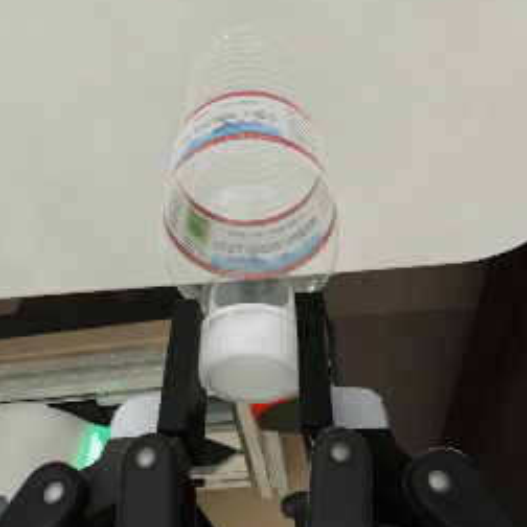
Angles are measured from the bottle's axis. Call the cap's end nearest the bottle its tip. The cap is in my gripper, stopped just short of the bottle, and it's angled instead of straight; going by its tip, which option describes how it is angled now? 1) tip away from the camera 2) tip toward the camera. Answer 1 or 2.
2

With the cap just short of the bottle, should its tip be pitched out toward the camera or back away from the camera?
Back away from the camera
